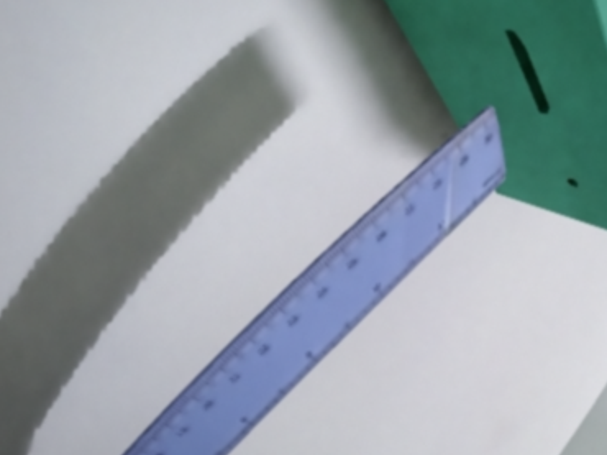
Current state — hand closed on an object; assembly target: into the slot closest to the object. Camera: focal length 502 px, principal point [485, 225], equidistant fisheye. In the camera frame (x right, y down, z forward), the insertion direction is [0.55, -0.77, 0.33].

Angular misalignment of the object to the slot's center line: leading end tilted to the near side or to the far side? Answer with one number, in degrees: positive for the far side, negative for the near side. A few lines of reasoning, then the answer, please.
If it were straight, the object would be seen about 62° from end-on
It's seen about 61° from end-on
Its tail end leans 62 - 61 = 1° to the near side, so its leading end points to the far side
Final answer: 1
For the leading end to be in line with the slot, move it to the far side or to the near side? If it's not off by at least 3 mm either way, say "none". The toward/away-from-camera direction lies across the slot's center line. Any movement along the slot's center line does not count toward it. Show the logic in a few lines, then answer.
Leading end at [501, 141], slot at [530, 74]
Gap along the axis ≈ 23.9 mm
Pushed straight in, it lands at [542, 89]
Its miss has a component of 4.1 px to the far side
Scale that way ≈ 1.83 px/mm
Offset = 4.1 / 1.83 = 2.2 mm
Final answer: none
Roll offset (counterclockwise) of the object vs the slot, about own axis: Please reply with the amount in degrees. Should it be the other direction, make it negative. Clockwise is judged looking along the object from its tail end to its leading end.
-11
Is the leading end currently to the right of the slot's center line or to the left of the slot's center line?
Right
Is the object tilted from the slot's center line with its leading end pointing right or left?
Right
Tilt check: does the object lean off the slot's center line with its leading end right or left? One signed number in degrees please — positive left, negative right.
-9
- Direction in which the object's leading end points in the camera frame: [0.66, -0.66, 0.36]
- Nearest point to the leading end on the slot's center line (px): [487, 126]
